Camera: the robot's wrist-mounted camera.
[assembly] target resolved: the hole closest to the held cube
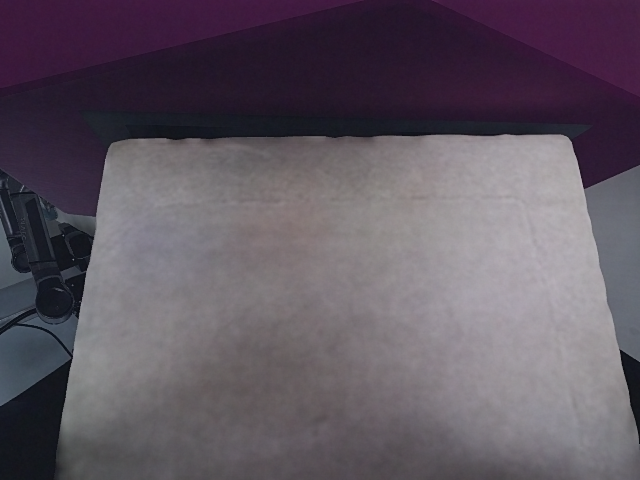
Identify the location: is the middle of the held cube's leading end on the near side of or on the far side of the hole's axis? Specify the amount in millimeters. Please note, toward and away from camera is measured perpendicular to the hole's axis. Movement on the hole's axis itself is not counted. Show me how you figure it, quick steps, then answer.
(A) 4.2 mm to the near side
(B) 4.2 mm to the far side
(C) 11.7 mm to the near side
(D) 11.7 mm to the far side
Leading end at [335, 233], hole at [319, 183]
Gap along the axis ≈ 15.2 mm
Pushed straight in, it lands at [334, 170]
Its miss has a component of 12.4 px to the near side
Scale that way ≈ 1.06 px/mm
Offset = 12.4 / 1.06 = 11.7 mm
Answer: C
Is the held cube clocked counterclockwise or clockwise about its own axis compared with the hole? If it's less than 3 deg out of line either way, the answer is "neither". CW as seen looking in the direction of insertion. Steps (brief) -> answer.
Across its leading end, its midline runs from [163, 236] to [507, 231]
Matched to the hole, that would run from [159, 227] to [500, 240]
So it's rolled about 7° counterclockwise
Answer: Counterclockwise
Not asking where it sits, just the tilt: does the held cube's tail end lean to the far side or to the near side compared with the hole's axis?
Near side
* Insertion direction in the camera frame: [-0.02, -0.99, 0.16]
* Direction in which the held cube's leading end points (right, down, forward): [-0.02, -0.91, 0.42]
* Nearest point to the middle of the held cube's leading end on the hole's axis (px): [320, 242]
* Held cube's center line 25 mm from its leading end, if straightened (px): [337, 342]
